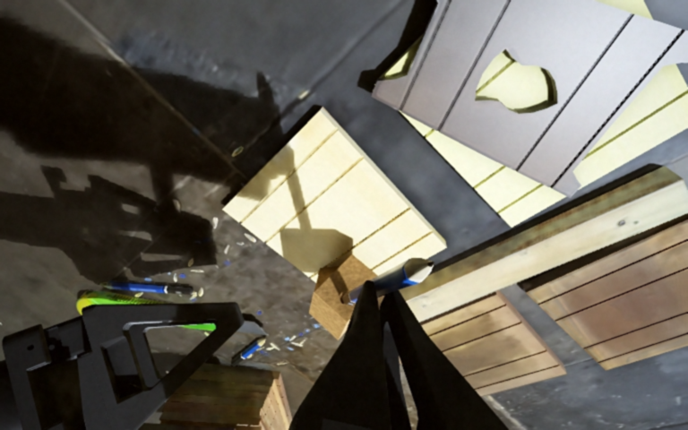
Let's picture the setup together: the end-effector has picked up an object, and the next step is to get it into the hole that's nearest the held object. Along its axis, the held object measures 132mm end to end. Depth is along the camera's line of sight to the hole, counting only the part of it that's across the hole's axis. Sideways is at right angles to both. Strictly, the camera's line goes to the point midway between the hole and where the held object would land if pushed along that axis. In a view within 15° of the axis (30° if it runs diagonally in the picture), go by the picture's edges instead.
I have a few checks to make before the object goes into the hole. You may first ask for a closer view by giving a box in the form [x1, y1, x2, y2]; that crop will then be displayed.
[310, 240, 410, 340]
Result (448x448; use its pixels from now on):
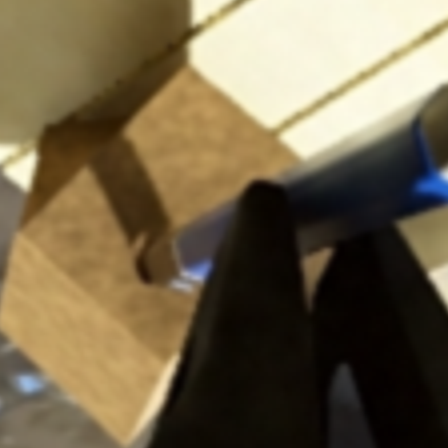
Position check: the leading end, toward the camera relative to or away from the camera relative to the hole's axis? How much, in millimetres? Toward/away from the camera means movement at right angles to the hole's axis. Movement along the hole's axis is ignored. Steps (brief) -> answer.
Leading end at [169, 264], hole at [159, 257]
Gap along the axis ≈ 1.0 mm
Pushed straight in, it lands at [168, 266]
Its miss has a component of 4.8 px toward the camera
Scale that way ≈ 6.5 px/mm
Offset = 4.8 / 6.5 = 0.7 mm
=> 0.7 mm toward
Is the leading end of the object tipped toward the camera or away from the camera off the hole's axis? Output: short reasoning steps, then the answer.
Leading end at [169, 264]
50 mm back along its center line: [248, 230]
If it were straight, that would be at [242, 100]
The difference has a component of 105.7 px toward the camera
At about 7.76 px/mm, that's 105.7 / 7.76 = 13.6 mm
Its back end leans asin(13.6 / 50) = 16° that way, so its leading end points away from the camera
=> Away
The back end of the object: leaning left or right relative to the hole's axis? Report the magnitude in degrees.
7° right
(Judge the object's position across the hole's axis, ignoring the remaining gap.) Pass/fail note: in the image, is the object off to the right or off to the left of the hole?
Off to the right
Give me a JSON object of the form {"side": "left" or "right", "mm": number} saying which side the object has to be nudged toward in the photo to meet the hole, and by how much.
{"side": "left", "mm": 1.7}
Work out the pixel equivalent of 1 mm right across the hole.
7.0
